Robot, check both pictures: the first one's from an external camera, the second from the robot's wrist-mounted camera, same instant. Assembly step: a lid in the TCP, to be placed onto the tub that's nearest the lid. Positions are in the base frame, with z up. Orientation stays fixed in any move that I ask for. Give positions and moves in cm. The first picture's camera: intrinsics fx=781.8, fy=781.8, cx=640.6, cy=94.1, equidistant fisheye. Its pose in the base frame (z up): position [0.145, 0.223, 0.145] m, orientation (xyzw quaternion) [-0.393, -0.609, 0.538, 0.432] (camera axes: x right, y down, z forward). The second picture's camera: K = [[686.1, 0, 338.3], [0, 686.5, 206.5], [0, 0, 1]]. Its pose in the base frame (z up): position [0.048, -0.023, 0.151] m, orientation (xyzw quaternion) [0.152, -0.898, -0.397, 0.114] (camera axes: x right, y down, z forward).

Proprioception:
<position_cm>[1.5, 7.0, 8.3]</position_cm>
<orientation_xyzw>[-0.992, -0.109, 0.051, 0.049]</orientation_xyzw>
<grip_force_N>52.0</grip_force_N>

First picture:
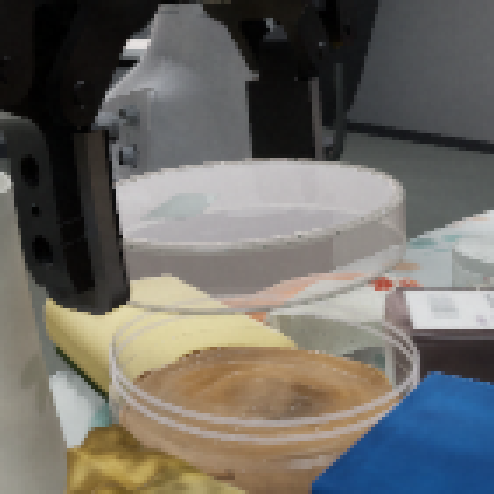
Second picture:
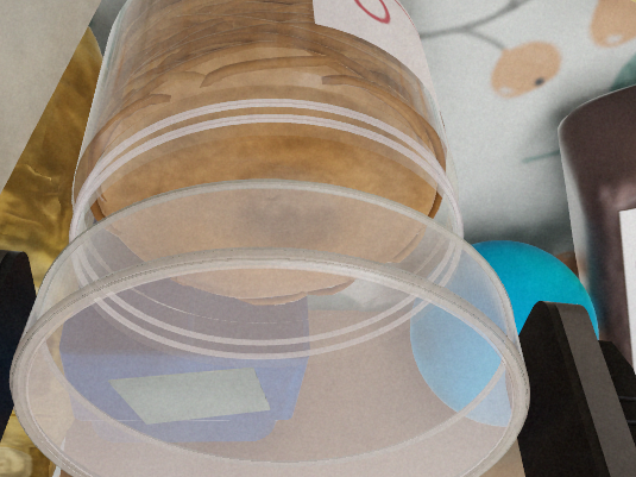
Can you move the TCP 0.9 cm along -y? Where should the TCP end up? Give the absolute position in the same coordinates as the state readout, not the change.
[1.5, 6.1, 8.3]

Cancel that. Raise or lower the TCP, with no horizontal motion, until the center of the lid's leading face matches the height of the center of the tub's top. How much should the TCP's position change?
[0.0, 0.0, -2.4]
